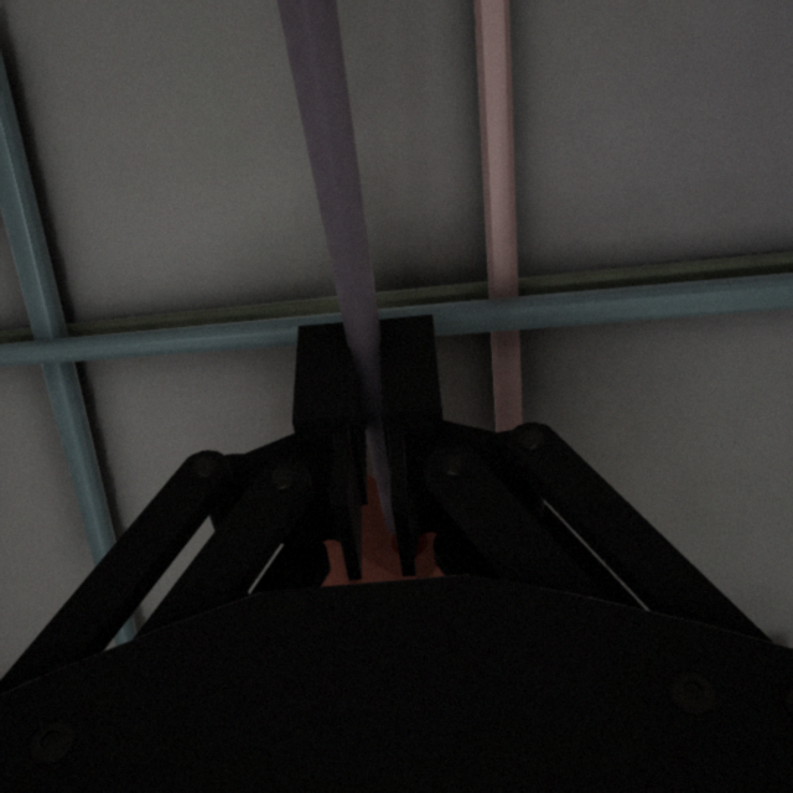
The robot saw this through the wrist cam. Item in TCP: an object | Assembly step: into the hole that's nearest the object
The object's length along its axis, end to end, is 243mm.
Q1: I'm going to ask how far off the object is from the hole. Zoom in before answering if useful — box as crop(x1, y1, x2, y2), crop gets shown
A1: crop(350, 430, 500, 580)
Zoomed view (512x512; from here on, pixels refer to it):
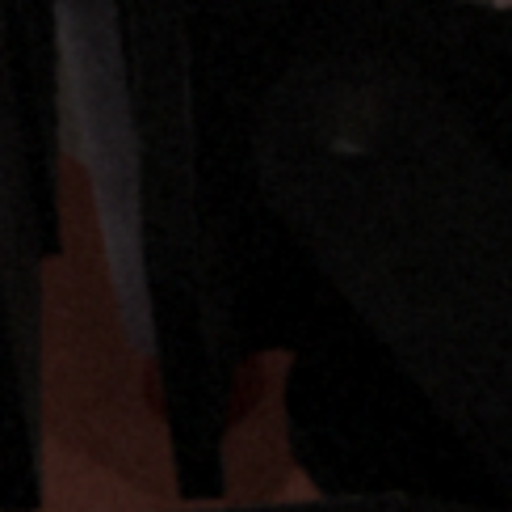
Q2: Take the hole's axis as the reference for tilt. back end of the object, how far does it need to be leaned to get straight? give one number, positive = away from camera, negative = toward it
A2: -4°
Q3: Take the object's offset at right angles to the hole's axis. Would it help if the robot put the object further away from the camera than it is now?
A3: No
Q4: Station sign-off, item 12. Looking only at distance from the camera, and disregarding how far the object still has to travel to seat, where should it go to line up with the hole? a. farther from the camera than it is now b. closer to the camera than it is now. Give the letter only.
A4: b
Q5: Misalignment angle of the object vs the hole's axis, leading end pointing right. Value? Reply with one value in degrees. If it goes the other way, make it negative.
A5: 1
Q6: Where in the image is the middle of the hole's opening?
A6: [203, 378]
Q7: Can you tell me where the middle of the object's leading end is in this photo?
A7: [158, 338]
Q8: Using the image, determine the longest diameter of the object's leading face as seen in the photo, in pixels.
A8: 67
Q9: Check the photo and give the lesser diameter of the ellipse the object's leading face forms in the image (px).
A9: 57
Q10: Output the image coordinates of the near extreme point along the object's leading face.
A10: [162, 367]
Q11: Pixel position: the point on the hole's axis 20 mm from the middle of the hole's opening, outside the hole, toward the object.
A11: [178, 184]
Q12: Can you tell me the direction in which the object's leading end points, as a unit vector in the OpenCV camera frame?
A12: [0.09, 0.64, 0.76]
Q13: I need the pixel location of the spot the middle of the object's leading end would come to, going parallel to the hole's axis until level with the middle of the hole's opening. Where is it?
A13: [160, 351]
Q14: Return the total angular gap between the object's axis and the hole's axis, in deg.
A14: 4
